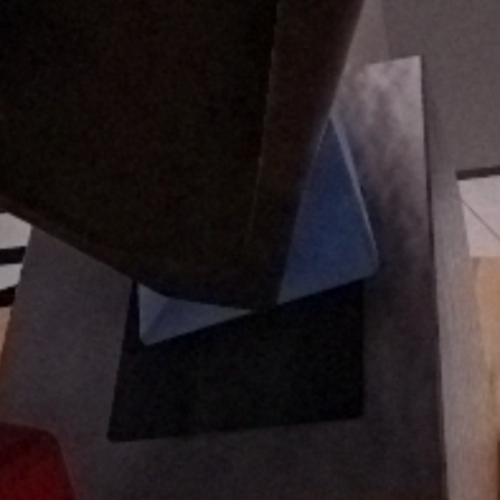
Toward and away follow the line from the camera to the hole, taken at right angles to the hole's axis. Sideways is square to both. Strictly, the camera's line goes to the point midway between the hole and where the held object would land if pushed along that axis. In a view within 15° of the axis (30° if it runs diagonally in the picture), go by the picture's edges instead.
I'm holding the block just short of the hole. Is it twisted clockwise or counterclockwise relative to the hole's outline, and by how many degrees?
Counterclockwise, 12 degrees.

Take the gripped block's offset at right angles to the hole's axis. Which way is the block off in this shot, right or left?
It's off to the right.

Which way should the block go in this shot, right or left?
It should go left.

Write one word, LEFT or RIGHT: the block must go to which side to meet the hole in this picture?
LEFT

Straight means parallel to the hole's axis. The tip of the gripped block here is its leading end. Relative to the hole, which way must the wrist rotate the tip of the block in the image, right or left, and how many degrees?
Right, 2 degrees

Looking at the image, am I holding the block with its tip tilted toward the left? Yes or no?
Yes

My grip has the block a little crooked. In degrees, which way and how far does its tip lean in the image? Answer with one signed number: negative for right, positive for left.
2°

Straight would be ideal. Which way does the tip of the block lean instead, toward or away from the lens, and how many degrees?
Toward the lens, 2°

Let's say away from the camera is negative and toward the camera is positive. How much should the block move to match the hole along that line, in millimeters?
+8.8 mm

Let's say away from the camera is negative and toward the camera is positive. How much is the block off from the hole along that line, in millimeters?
-8.8 mm
